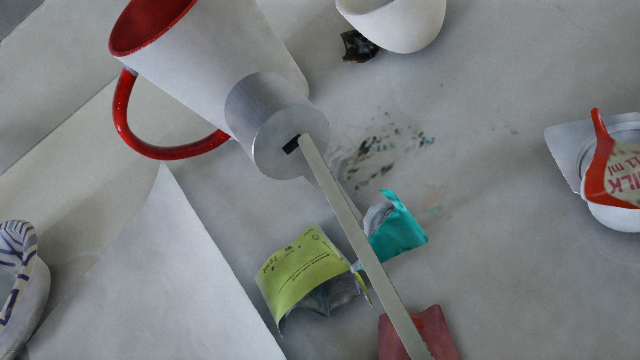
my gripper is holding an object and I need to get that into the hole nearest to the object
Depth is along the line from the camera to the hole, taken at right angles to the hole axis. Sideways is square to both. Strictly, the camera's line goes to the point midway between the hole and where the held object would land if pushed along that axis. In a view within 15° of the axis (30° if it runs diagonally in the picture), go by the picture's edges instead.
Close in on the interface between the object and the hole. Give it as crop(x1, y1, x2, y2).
crop(250, 100, 360, 210)
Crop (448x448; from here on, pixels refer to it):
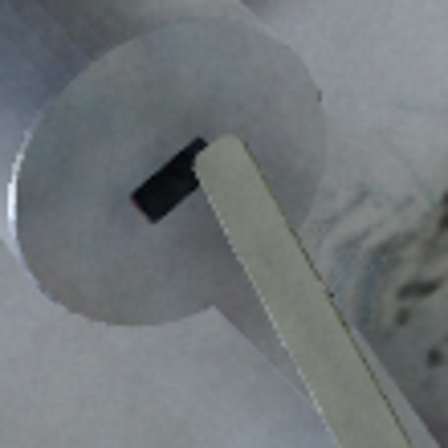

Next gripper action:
Swing the object's back end 11° to the right and 12° nearer to the camera, pivoting on its leading end. Turn it 3° clockwise, as seen from its back end. Shift the object 5 mm to the left and 2 mm further from the camera. Then push it straight in.

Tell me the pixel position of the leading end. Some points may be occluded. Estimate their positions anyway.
[213, 145]

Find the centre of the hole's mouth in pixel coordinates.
[175, 181]

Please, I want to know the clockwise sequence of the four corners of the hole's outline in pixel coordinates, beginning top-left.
[126, 197], [199, 134], [224, 165], [152, 226]

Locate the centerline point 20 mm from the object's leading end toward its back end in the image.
[290, 287]

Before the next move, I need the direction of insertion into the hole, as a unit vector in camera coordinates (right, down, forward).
[-0.46, -0.53, 0.72]

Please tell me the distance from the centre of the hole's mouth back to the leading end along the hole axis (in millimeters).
3

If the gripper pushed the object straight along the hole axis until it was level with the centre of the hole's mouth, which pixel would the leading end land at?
[202, 133]

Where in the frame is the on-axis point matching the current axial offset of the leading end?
[186, 193]
